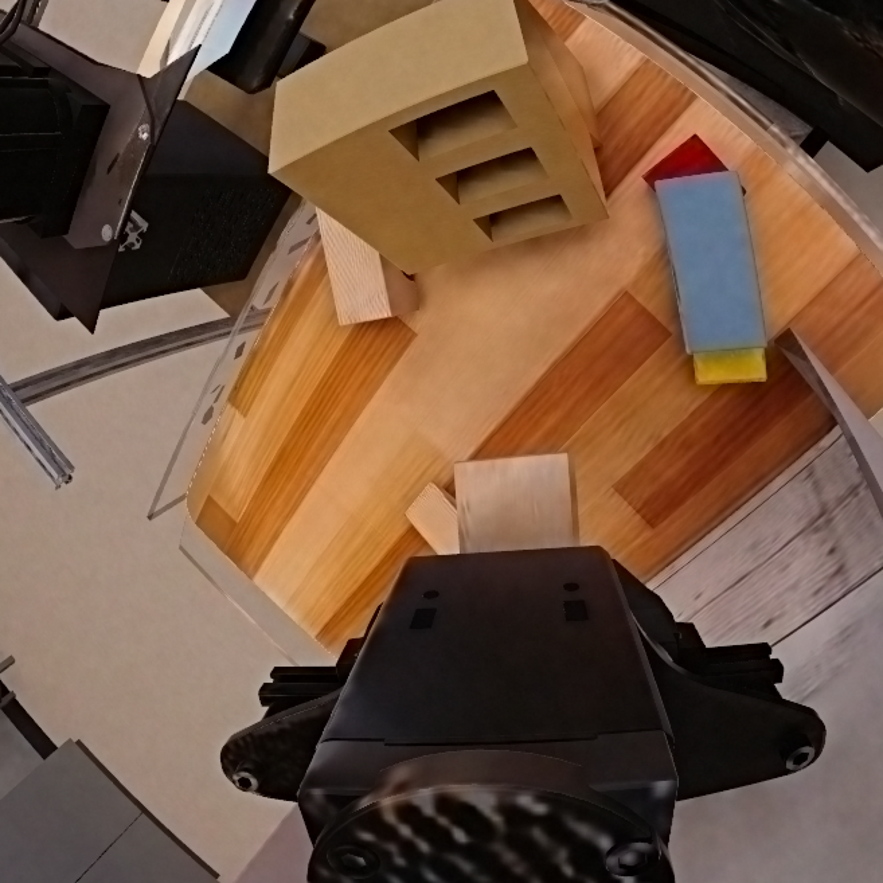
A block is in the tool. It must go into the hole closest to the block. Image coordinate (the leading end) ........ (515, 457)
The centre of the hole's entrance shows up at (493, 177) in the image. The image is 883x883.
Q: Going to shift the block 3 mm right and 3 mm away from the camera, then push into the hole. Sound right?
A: Not yet. Tilt the block's rear end 7.3° toward the camera, pivoting on its leading end. Twist it 7.9° counterclockwise, as seen from its rear end. Then make that move, and push it straight in.
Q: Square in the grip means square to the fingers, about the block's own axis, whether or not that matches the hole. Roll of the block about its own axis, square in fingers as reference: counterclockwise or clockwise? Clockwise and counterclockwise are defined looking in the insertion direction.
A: counterclockwise
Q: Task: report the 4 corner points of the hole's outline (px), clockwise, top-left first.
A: (434, 178), (531, 146), (550, 177), (459, 205)
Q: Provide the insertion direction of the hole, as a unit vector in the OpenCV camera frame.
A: [-0.08, -1.00, 0.06]
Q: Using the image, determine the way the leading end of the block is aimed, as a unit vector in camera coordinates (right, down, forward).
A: [-0.07, -0.99, -0.07]
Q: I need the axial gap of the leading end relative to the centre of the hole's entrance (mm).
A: 90
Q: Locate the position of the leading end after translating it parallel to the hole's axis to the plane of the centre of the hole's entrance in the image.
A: (482, 173)
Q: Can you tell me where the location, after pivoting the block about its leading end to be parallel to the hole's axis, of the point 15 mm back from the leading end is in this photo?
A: (520, 516)
